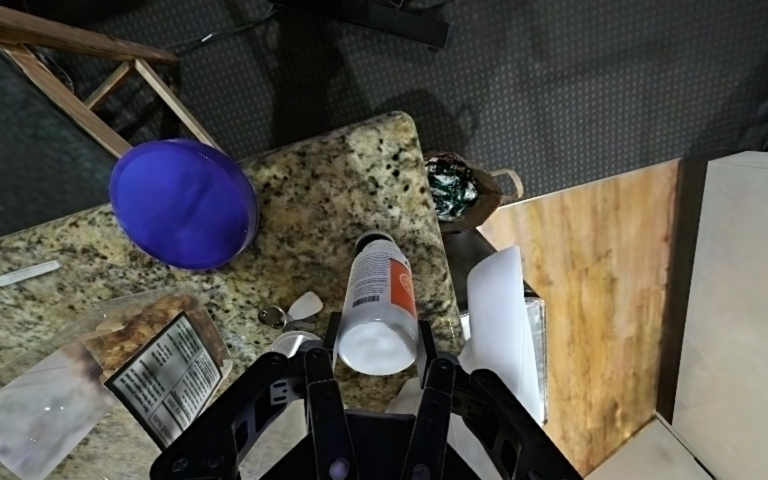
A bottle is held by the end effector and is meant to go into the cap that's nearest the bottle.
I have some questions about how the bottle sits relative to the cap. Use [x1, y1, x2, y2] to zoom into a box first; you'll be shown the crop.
[290, 180, 450, 340]
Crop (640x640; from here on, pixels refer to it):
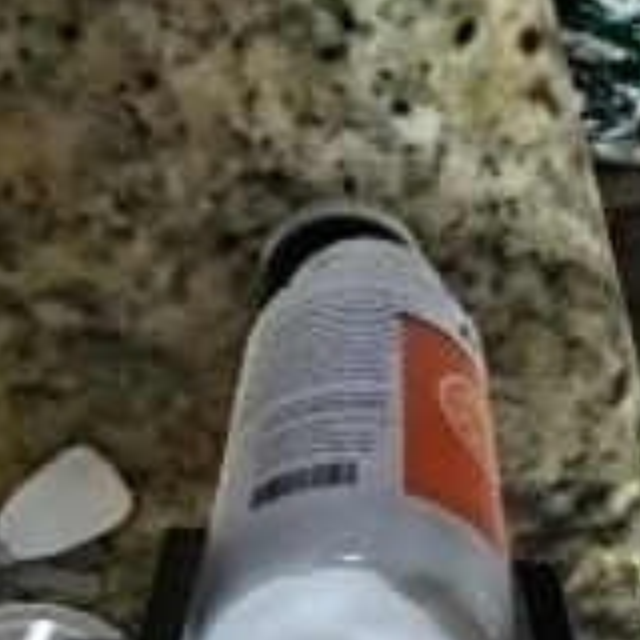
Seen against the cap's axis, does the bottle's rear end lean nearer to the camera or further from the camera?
Further
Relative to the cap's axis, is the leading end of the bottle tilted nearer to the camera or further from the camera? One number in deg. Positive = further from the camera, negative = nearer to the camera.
-7
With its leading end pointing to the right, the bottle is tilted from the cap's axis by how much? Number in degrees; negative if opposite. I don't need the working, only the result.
1
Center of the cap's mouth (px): (342, 296)
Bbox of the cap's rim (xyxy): [262, 222, 421, 366]
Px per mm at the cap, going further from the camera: 3.9
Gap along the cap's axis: 0.5 cm
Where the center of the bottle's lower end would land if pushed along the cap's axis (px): (366, 298)
